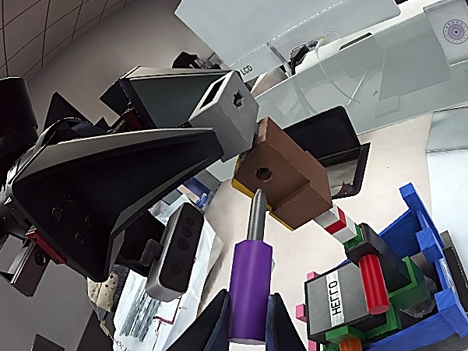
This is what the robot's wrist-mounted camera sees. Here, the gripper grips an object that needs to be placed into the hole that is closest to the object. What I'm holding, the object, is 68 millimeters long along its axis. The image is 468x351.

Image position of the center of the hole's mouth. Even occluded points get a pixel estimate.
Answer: (263, 174)
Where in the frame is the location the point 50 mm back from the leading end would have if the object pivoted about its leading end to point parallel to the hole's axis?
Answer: (252, 285)
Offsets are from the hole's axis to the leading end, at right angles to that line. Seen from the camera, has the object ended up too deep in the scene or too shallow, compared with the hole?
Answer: Too deep
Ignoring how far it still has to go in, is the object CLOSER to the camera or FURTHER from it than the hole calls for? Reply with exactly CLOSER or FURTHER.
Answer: FURTHER
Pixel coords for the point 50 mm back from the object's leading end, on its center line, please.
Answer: (249, 295)
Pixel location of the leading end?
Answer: (260, 190)
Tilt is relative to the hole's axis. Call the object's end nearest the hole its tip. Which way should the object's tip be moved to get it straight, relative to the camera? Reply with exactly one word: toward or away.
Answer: away
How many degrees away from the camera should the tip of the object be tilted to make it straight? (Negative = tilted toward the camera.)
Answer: 10.5°
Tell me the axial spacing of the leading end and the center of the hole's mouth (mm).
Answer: 7 mm
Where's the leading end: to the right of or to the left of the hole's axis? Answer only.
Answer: Left
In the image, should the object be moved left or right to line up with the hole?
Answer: Right
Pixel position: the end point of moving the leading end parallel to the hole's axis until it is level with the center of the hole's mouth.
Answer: (261, 181)
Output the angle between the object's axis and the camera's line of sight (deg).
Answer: 51.7°
